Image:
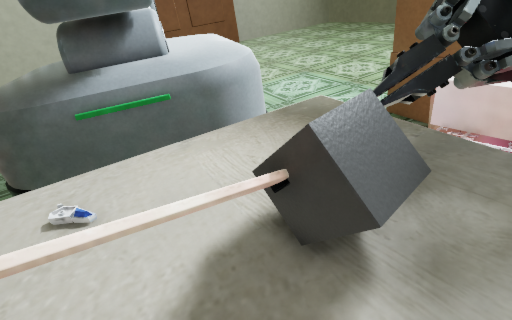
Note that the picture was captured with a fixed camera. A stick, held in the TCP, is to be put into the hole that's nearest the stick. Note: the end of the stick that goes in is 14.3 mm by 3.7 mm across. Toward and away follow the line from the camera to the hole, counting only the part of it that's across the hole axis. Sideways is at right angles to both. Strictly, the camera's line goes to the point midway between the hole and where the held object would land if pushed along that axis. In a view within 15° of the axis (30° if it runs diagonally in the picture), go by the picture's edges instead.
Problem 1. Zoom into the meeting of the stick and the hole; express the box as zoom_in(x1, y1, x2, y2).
zoom_in(170, 120, 340, 290)
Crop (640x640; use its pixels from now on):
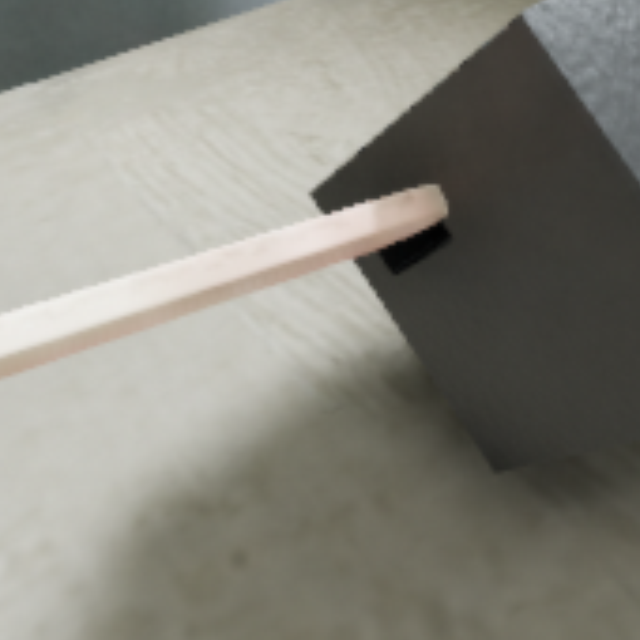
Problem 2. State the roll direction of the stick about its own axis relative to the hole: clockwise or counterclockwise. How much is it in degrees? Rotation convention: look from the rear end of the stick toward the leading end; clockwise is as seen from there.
Clockwise, 2 degrees
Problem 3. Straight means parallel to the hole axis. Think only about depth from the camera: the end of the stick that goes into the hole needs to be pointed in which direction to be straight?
Toward the camera
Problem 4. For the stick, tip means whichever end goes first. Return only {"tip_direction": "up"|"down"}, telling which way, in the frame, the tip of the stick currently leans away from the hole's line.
{"tip_direction": "down"}
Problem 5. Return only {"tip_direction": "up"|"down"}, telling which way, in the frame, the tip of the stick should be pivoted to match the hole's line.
{"tip_direction": "up"}
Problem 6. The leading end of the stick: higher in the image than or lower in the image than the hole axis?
Higher
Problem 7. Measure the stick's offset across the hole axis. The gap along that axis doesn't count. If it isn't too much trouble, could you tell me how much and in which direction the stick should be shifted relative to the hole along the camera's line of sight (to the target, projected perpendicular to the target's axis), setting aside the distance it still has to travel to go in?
9.7 mm away from the camera
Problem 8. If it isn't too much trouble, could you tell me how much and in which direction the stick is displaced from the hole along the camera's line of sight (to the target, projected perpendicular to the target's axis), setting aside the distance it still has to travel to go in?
9.7 mm toward the camera
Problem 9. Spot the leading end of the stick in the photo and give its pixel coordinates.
(429, 208)
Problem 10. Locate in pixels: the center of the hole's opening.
(411, 241)
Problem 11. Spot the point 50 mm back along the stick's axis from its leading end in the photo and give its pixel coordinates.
(38, 337)
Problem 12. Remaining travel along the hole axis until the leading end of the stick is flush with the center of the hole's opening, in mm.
1.7 mm
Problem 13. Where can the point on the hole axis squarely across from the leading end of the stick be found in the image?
(402, 248)
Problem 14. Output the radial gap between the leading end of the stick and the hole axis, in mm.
10.0 mm
